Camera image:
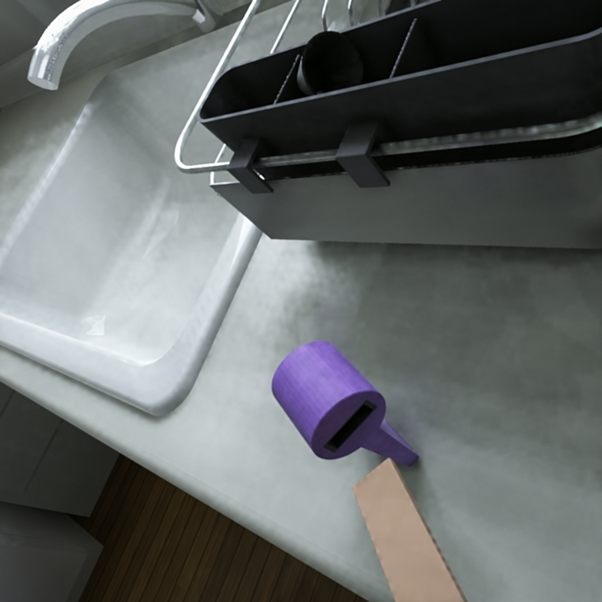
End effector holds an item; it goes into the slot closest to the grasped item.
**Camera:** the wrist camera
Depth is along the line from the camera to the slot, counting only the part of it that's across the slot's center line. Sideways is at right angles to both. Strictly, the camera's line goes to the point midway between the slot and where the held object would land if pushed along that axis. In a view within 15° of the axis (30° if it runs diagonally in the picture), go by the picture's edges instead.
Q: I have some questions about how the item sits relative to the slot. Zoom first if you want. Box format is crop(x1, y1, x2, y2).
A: crop(230, 272, 560, 602)
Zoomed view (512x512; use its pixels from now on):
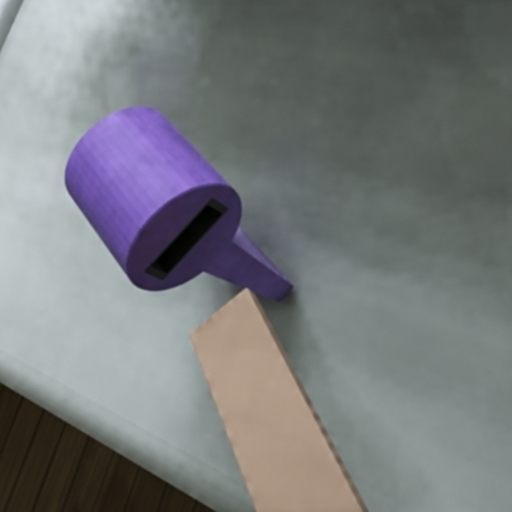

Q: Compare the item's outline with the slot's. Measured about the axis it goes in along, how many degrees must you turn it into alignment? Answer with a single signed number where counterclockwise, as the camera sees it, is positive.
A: +4 degrees

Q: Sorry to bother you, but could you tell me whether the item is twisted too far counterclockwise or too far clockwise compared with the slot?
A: Clockwise

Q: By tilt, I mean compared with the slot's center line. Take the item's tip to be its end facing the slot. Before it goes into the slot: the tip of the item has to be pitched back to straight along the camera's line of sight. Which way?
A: Toward the lens

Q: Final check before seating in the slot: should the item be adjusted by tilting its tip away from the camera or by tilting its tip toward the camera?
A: It should be adjusted by tilting its tip 21° toward the camera.

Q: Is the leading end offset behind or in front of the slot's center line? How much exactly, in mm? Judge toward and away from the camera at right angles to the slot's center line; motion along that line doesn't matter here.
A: 4.0 mm in front

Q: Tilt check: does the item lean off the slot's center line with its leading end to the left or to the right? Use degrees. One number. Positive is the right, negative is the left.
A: 10

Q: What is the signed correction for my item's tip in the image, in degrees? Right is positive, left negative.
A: -10°
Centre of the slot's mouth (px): [186, 239]
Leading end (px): [222, 315]
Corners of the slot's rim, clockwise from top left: [207, 204], [222, 213], [166, 274], [150, 266]
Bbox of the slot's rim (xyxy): [150, 204, 222, 274]
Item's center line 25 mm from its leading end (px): [251, 379]
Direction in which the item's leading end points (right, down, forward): [-0.17, -0.36, 0.92]
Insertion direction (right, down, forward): [-0.49, -0.50, 0.72]
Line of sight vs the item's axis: 43°
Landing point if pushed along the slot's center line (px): [168, 246]
